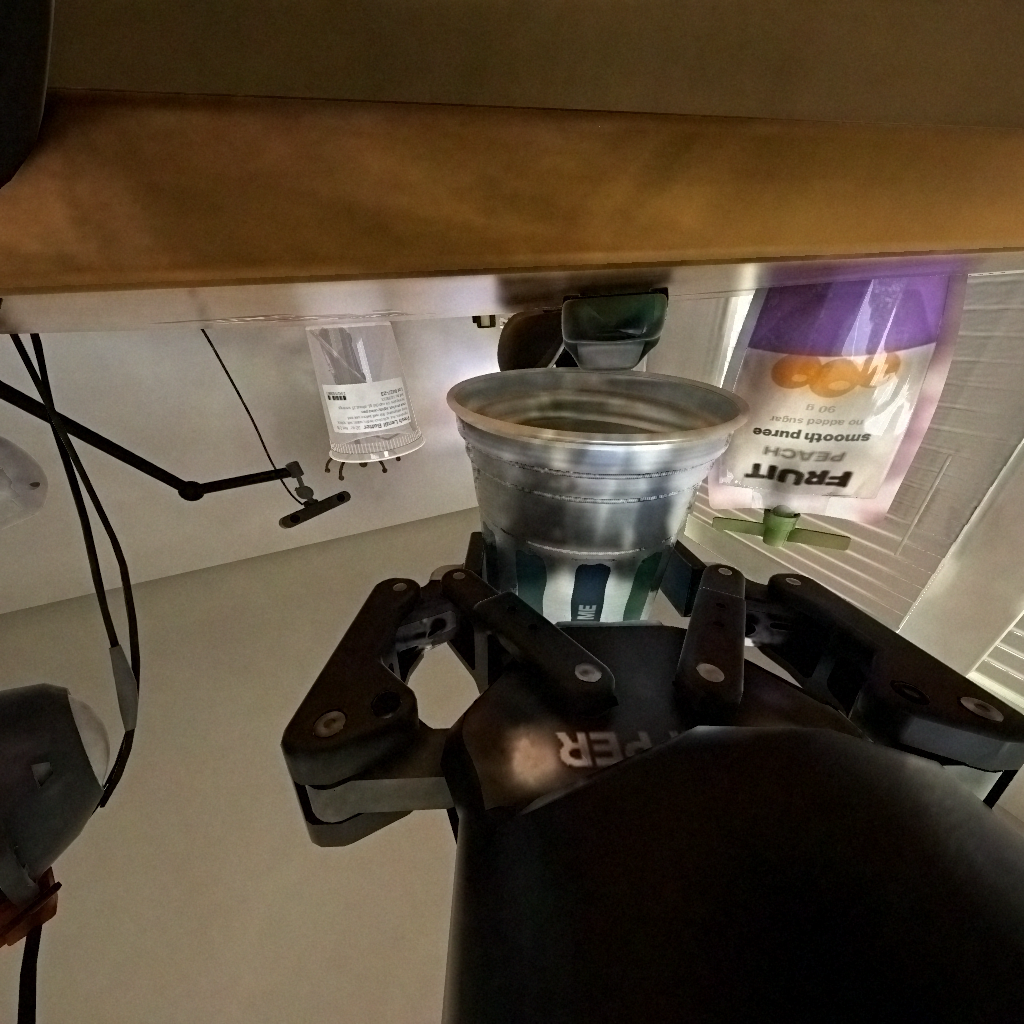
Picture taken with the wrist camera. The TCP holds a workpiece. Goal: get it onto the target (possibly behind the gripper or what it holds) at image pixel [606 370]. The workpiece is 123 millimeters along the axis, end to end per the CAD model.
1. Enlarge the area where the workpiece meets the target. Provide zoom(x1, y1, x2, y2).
zoom(380, 140, 900, 660)
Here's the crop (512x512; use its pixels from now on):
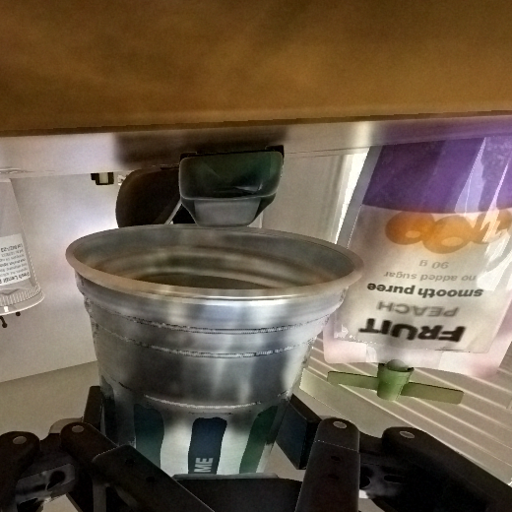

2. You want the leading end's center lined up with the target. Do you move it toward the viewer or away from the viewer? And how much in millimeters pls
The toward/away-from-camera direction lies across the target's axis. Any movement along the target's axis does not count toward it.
Unclear from this view: probably between 2.0 mm toward and 8.0 mm away. I'd look again from closer, or from another side.

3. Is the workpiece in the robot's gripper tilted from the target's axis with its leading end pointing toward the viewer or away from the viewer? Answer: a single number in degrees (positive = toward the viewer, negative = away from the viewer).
+1
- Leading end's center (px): [205, 245]
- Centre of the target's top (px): [223, 226]
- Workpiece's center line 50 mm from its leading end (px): [191, 368]
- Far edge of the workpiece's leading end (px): [209, 223]
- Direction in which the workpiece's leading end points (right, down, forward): [0.00, -0.86, -0.51]
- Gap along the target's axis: 5.9 mm
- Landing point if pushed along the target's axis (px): [206, 227]
